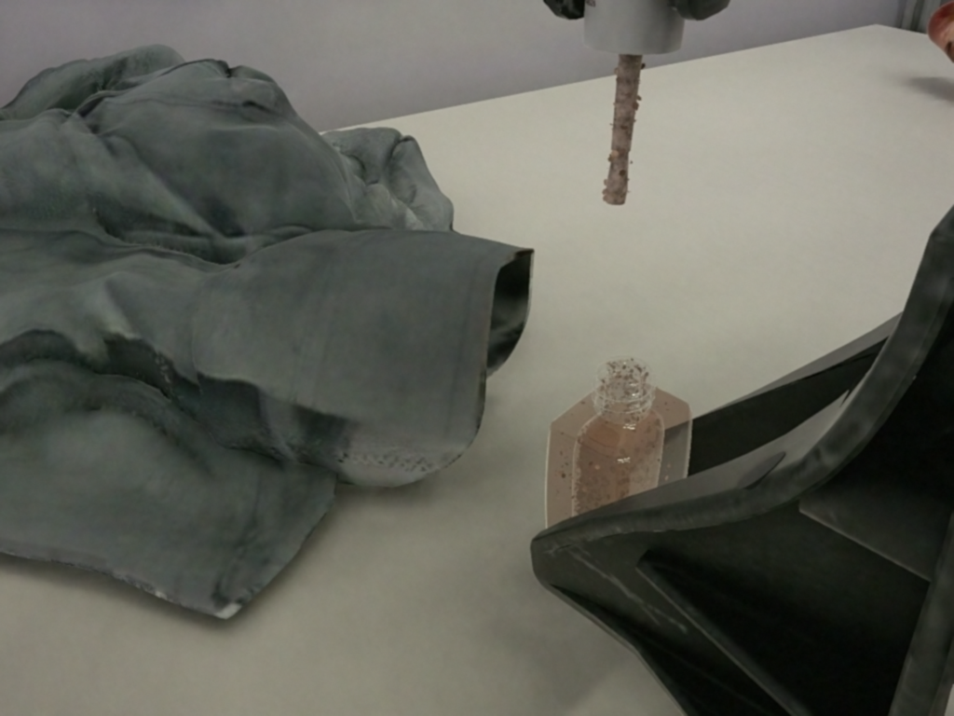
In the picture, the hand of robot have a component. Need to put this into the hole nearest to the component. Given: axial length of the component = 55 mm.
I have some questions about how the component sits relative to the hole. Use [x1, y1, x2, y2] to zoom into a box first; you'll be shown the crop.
[350, 10, 800, 460]
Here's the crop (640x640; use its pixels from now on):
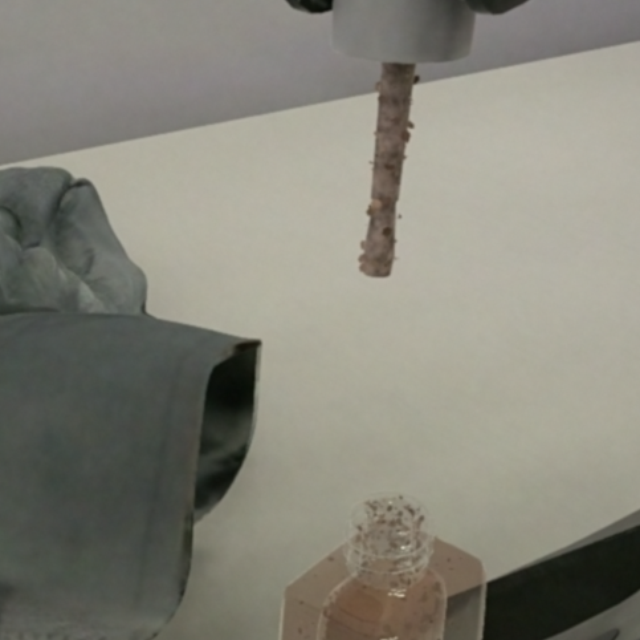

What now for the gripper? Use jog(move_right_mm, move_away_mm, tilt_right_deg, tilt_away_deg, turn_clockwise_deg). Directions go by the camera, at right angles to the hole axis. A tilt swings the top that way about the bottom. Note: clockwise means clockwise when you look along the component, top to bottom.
jog(3.7, 4.0, -3, -3, 0)
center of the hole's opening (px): (390, 511)
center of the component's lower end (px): (374, 277)
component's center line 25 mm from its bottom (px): (397, 50)
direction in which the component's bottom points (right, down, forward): [-0.02, 0.86, 0.51]

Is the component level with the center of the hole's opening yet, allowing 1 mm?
no
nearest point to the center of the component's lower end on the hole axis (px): (407, 265)
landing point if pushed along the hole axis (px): (361, 526)
